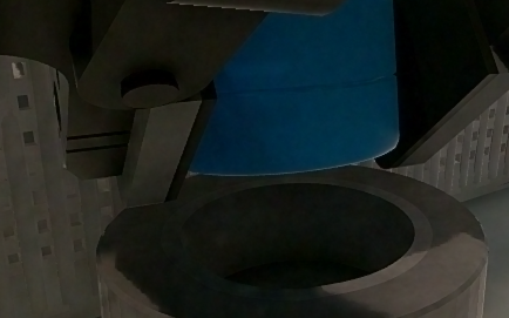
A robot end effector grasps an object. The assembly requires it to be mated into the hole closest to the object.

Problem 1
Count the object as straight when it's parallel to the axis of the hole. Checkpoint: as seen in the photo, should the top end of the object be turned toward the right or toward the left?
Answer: right

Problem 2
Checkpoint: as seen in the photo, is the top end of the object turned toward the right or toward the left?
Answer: left

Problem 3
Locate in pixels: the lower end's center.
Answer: [291, 155]

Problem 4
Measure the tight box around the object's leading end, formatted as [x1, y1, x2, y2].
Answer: [175, 137, 399, 179]

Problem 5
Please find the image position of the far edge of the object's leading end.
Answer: [293, 139]

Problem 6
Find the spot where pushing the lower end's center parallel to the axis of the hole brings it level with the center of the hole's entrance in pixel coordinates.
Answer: [291, 219]

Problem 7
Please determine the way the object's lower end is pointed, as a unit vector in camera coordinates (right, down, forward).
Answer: [0.06, 0.98, 0.17]

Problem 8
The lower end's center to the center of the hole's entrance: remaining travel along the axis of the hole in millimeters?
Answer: 10.5 mm

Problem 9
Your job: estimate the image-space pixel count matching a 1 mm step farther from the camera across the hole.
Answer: 2.9

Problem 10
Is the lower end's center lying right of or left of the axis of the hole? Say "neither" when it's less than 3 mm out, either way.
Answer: neither

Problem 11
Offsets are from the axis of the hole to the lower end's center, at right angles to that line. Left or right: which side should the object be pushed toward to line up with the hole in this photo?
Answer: right

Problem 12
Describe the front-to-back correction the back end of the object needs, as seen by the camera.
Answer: Leaning toward the camera

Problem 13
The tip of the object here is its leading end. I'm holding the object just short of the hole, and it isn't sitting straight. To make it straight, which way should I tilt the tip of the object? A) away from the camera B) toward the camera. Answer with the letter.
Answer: A

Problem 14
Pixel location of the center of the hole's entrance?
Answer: [300, 228]

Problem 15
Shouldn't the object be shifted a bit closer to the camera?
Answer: Yes

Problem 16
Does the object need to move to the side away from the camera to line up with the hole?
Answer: No

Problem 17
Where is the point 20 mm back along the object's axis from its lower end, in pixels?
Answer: [278, 19]
